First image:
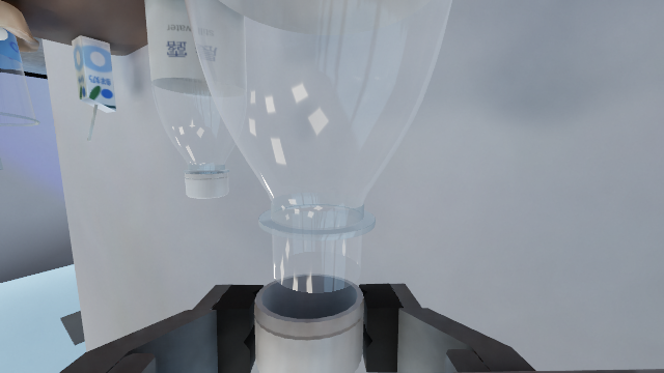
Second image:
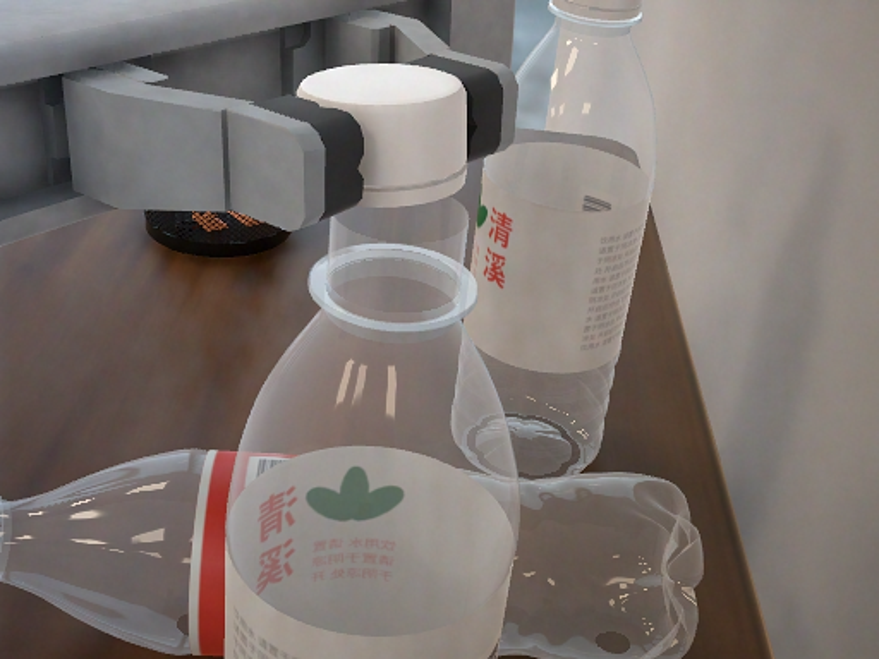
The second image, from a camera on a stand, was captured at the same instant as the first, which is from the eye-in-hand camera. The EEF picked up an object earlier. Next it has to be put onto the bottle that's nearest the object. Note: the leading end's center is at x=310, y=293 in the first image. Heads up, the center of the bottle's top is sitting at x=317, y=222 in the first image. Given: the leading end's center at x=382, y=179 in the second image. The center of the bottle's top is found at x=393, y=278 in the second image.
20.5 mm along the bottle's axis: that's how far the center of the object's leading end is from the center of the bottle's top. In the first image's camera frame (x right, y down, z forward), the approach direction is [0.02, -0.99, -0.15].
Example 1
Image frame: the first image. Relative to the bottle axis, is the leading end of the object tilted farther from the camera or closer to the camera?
Farther
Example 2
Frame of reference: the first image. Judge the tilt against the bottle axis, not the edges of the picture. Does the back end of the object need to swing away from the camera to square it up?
Yes
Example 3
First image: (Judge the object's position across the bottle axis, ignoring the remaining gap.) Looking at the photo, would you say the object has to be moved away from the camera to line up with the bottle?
Yes
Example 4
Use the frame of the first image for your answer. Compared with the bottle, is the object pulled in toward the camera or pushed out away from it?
Pulled in
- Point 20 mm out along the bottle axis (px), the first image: x=317, y=285
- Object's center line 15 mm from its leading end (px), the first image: x=309, y=343
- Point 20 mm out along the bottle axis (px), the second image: x=402, y=184
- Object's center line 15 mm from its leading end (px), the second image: x=381, y=100
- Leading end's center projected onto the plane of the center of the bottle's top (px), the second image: x=374, y=275
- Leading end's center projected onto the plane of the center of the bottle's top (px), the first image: x=310, y=225
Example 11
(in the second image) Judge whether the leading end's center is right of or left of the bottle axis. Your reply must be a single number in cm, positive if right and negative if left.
-0.4
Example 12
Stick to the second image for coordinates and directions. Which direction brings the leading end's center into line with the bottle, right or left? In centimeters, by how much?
Right, 0.4 cm
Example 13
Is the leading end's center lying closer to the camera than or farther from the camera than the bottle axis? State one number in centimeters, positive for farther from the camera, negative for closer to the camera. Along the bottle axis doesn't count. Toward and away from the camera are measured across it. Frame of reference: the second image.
0.1
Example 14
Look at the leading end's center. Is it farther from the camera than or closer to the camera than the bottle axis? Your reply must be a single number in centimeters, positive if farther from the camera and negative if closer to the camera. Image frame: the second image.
0.1
